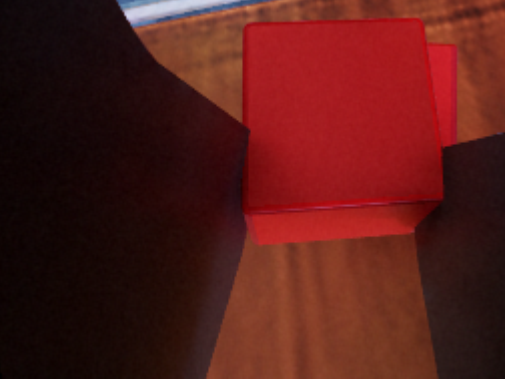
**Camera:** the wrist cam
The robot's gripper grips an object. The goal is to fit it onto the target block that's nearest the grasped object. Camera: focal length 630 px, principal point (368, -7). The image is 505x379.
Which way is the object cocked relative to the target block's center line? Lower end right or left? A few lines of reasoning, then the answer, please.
Lower end at (330, 157)
20 mm back along its center line: (336, 124)
If it were straight, that would be at (316, 117)
The difference has a component of 19.2 px right
At about 6.15 px/mm, that's 19.2 / 6.15 = 3.1 mm
Its tail end leans asin(3.1 / 20) = 9° that way, so its lower end points left
Final answer: left

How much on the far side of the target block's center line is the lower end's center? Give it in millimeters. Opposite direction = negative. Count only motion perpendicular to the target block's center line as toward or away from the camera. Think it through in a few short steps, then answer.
Lower end at (330, 157), target block at (391, 97)
Gap along the axis ≈ 14.1 mm
Pushed straight on, it lands at (337, 179)
Its miss has a component of 70.0 px toward the camera
Scale that way ≈ 4.44 px/mm
Offset = 70.0 / 4.44 = 15.8 mm
Final answer: -15.8

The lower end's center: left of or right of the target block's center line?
left

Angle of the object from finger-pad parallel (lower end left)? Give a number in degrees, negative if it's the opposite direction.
0

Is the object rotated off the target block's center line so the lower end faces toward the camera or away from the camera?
away

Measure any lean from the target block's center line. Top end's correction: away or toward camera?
away

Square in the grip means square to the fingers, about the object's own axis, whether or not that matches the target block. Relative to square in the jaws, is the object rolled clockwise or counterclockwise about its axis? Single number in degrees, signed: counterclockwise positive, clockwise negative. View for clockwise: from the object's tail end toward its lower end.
+9

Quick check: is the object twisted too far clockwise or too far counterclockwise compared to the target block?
counterclockwise

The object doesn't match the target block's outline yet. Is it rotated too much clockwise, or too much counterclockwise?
It's rotated too much counterclockwise.

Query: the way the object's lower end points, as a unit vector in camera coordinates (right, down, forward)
[-0.11, 0.49, 0.86]

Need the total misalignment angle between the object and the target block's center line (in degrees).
10°
